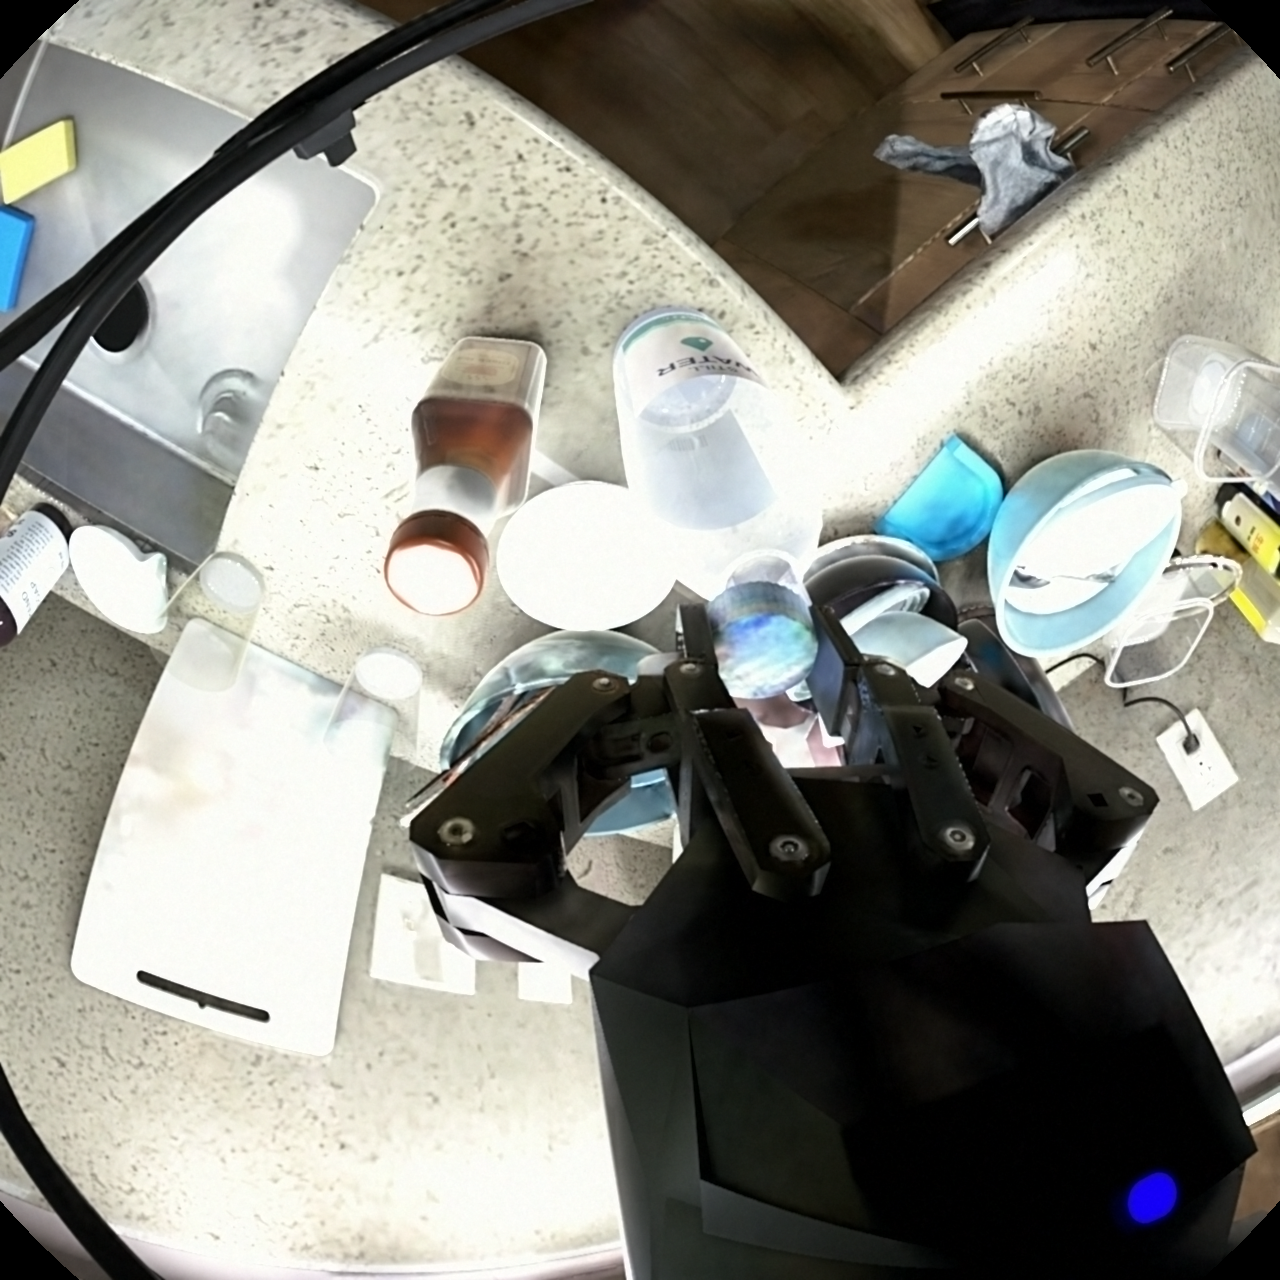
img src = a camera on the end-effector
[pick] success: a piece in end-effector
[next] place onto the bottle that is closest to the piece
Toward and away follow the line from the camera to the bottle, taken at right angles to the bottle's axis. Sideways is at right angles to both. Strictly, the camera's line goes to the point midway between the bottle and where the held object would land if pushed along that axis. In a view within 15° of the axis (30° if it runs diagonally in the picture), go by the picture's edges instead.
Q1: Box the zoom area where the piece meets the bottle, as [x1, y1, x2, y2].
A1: [600, 480, 840, 720]
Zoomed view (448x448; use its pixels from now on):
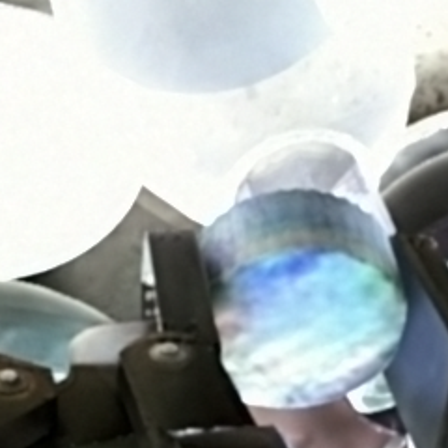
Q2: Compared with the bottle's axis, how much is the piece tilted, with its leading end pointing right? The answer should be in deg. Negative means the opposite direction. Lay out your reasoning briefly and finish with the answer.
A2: Leading end at [287, 272]
10 mm back along its center line: [296, 316]
If it were straight, that would be at [302, 319]
The difference has a component of 4.4 px left
At about 6.69 px/mm, that's 4.4 / 6.69 = 0.7 mm
Its back end leans asin(0.7 / 10) = 4° that way, so its leading end points right
Final answer: 4
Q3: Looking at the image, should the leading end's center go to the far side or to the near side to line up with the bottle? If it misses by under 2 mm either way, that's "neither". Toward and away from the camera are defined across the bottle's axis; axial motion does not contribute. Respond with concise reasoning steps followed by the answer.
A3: Leading end at [287, 272], bottle at [319, 248]
Gap along the axis ≈ 16.7 mm
Pushed straight on, it lands at [265, 203]
Its miss has a component of 60.3 px to the near side
Scale that way ≈ 4.19 px/mm
Offset = 60.3 / 4.19 = 14.4 mm
Final answer: Far side
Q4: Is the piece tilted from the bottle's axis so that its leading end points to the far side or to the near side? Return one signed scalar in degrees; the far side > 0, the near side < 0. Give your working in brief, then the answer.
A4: If it were straight, the piece would be seen about 47° from end-on
It's seen about 41° from end-on
Its back end leans 47 - 41 = 6° to the near side, so its leading end points to the far side
Final answer: 6
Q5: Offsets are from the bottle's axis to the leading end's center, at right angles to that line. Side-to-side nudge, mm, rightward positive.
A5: 6.3 mm
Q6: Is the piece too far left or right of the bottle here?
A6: left
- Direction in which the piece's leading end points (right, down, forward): [0.01, -0.66, 0.75]
